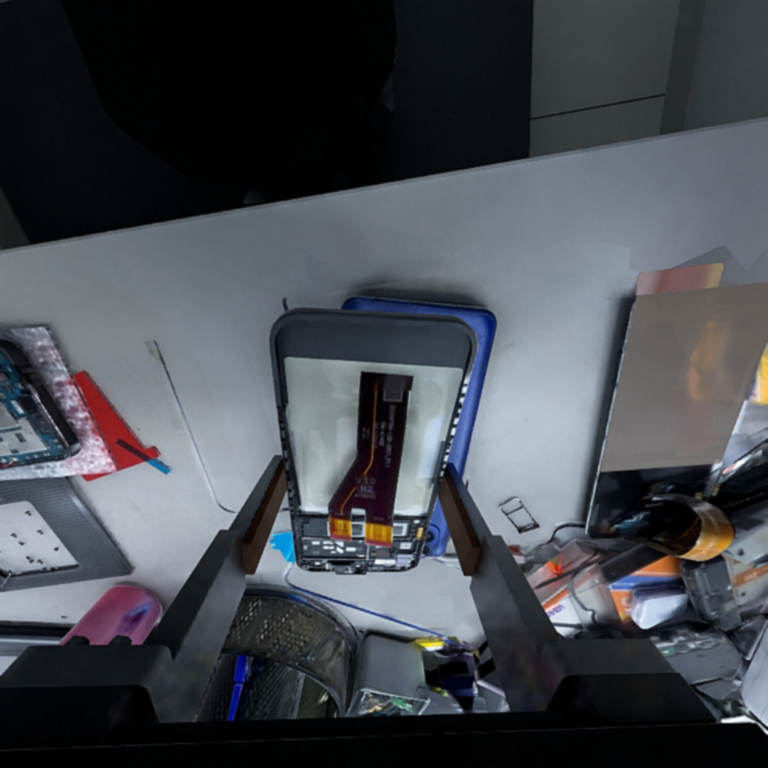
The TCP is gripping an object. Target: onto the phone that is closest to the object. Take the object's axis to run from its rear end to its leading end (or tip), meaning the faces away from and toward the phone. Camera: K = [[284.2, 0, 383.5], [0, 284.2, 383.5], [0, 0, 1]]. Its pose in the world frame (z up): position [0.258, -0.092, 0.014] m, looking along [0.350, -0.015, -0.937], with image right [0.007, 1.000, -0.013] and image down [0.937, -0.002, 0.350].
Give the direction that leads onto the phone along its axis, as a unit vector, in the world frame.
[0.00, 0.00, -1.00]
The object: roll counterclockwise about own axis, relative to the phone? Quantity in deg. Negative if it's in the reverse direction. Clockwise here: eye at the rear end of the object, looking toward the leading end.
0
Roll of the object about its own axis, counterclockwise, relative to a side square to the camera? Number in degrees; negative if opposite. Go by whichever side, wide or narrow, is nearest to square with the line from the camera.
-2
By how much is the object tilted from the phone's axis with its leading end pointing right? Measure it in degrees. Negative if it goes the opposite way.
-3
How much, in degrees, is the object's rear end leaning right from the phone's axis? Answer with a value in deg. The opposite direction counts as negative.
3
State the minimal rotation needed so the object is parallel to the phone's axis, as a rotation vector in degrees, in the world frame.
[3, -10, 0]
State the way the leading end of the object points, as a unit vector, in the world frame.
[-0.17, -0.04, -0.98]
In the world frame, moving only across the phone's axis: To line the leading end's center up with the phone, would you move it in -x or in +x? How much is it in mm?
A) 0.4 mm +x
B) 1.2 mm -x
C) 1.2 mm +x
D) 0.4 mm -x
C
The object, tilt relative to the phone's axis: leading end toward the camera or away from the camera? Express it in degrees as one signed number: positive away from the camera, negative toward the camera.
-10
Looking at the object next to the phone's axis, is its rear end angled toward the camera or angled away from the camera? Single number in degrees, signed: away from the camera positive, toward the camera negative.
10
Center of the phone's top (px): (402, 452)
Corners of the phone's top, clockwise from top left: (341, 297), (501, 312), (444, 560), (332, 552)
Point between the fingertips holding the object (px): (364, 473)
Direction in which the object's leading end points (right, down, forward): [-0.03, -0.51, 0.86]
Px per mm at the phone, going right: 1.8
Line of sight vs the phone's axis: 34°
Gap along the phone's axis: 18.2 mm
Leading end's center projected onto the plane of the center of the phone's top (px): (367, 450)
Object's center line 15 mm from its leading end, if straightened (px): (362, 493)
